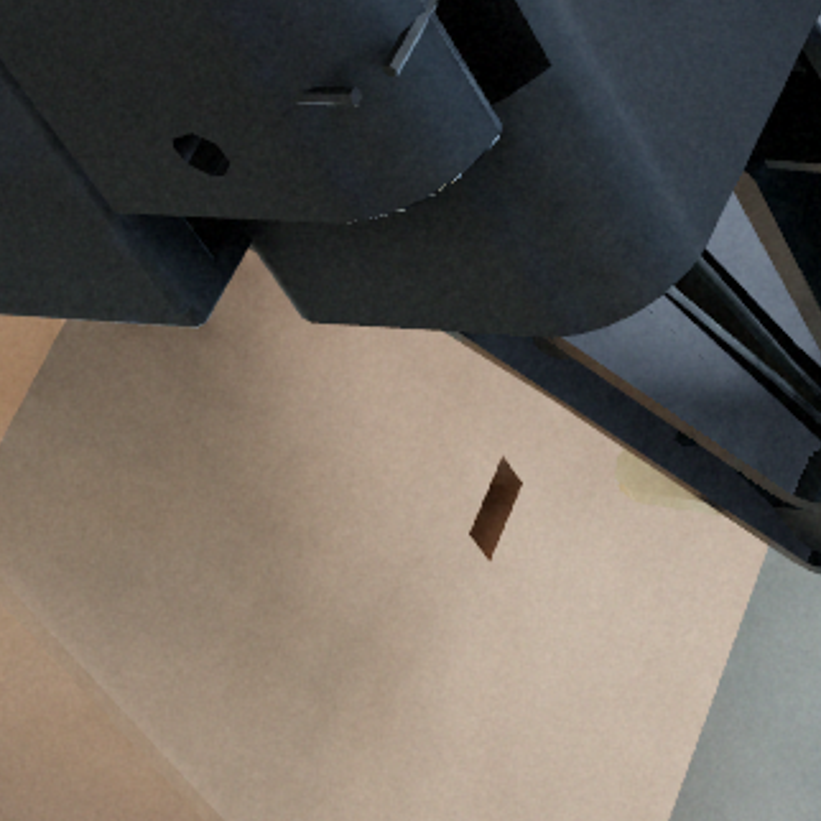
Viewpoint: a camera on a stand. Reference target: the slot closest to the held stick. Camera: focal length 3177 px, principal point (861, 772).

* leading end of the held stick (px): (619, 462)
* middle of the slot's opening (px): (496, 508)
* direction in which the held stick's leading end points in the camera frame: [-0.91, -0.17, 0.38]
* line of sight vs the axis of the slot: 56 degrees
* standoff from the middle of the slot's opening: 11.1 mm
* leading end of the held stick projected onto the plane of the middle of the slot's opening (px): (495, 468)
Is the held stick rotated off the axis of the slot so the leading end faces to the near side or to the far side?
near side
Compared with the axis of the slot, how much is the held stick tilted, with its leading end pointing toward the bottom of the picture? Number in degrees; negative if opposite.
-10
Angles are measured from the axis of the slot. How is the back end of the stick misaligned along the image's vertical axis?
Tilted down
